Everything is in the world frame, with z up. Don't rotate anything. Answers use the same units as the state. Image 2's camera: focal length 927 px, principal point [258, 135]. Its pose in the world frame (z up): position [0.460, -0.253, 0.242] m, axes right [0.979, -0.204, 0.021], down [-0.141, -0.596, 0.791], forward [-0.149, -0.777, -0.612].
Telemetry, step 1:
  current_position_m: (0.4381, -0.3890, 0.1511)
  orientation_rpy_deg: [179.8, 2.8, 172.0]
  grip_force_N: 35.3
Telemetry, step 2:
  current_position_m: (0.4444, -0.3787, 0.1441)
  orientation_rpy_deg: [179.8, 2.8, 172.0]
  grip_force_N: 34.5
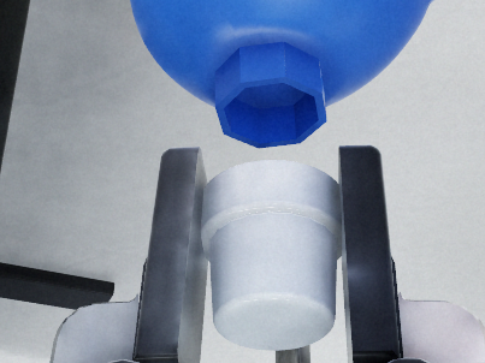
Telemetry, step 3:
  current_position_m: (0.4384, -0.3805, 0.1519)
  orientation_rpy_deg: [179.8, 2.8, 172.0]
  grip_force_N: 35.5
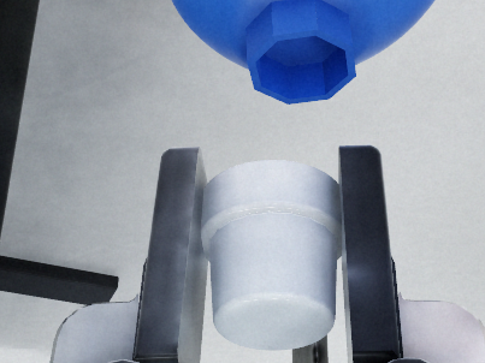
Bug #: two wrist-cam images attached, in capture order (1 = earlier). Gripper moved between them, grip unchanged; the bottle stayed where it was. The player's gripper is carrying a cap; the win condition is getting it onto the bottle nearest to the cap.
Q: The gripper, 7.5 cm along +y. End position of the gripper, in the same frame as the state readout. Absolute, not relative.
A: (0.4384, -0.3055, 0.1519)
